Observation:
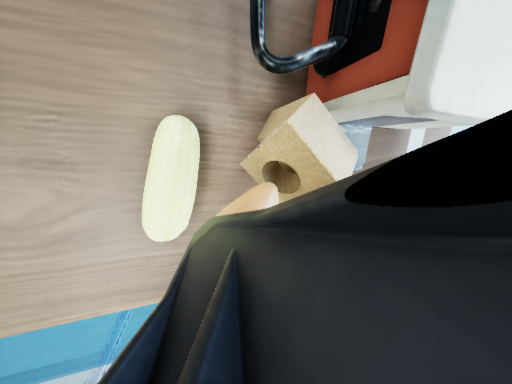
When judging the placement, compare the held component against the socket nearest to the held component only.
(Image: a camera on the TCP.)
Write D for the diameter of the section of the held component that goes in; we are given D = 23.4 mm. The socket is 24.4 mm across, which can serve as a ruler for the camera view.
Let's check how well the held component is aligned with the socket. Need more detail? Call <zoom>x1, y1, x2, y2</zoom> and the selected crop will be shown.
<zoom>220, 120, 320, 220</zoom>
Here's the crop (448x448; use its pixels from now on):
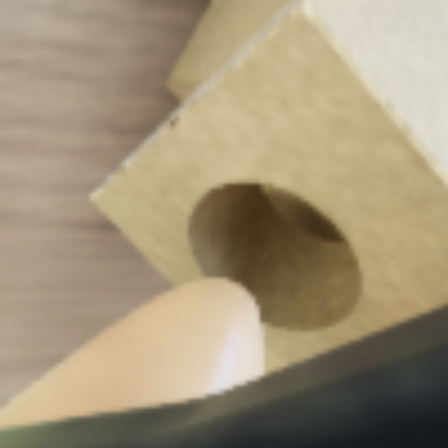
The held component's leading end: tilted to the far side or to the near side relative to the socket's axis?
near side
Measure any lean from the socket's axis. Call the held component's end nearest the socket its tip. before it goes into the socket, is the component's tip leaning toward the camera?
yes
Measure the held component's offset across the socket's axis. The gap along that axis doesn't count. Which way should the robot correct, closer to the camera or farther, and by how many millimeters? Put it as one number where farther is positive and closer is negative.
+5.2 mm
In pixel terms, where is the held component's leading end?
(234, 288)
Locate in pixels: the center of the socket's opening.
(270, 262)
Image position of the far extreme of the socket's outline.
(236, 308)
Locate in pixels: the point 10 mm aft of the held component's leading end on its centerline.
(193, 356)
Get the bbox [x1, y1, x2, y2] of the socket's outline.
[188, 181, 362, 330]
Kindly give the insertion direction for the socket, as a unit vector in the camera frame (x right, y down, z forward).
[0.51, -0.66, 0.54]
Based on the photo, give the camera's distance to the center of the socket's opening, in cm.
9.8 cm
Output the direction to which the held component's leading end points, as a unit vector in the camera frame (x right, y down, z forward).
[0.49, -0.77, 0.41]
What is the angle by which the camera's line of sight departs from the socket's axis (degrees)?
48
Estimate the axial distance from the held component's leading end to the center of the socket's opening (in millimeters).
11.1
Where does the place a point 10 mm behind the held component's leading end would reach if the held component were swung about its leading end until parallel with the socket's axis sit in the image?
(192, 347)
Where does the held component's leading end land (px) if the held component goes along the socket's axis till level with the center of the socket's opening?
(275, 231)
